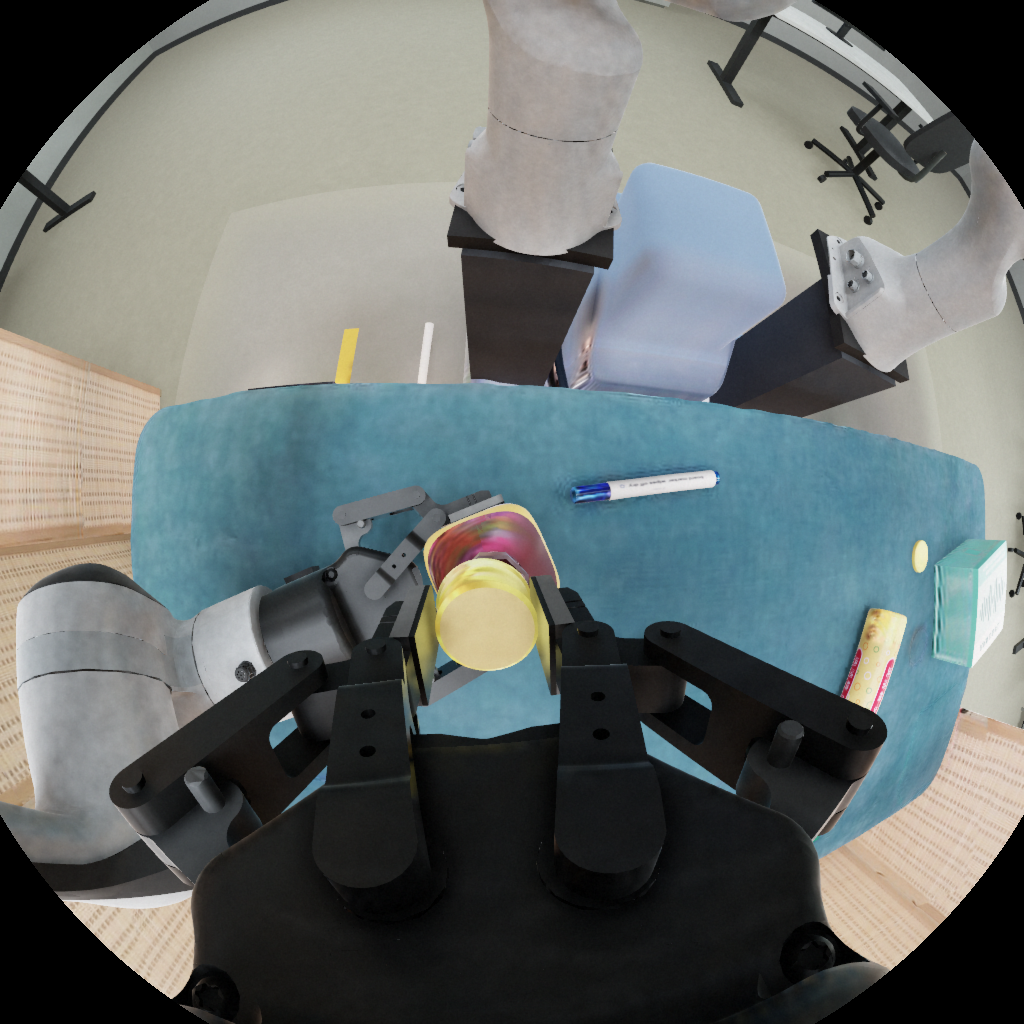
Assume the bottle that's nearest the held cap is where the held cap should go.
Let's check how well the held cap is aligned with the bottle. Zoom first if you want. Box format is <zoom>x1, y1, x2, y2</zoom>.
<zoom>420, 520, 570, 670</zoom>
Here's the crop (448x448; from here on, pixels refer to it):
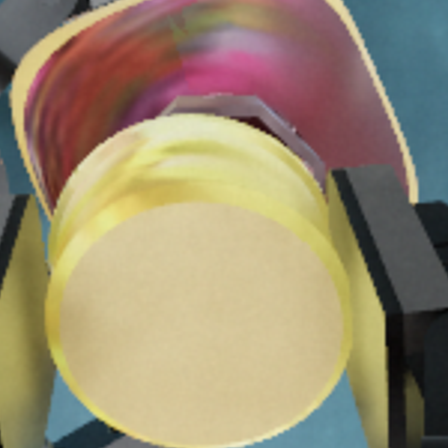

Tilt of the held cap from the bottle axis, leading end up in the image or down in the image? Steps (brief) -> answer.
Leading end at (191, 246)
20 mm back along its center line: (195, 318)
If it were straight, that would be at (191, 284)
The difference has a component of 35.5 px down in the image
At about 9.47 px/mm, that's 35.5 / 9.47 = 3.7 mm
Its tail end leans asin(3.7 / 20) = 11° that way, so its leading end points up in the image
=> Up

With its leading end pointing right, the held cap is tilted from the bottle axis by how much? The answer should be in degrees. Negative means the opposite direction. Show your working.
Leading end at (191, 246)
20 mm back along its center line: (195, 318)
If it were straight, that would be at (191, 284)
The difference has a component of 3.3 px right
At about 9.85 px/mm, that's 3.3 / 9.85 = 0.3 mm
Its tail end leans asin(0.3 / 20) = 1° that way, so its leading end points left
=> -1

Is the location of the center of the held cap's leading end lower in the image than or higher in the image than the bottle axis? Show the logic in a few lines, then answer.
Leading end at (191, 246), bottle at (220, 209)
Gap along the axis ≈ 7.5 mm
Pushed straight on, it lands at (191, 234)
Its miss has a component of 25.2 px down in the image
Scale that way ≈ 7.95 px/mm
Offset = 25.2 / 7.95 = 3.2 mm
=> Lower
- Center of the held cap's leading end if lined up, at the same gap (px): (221, 220)
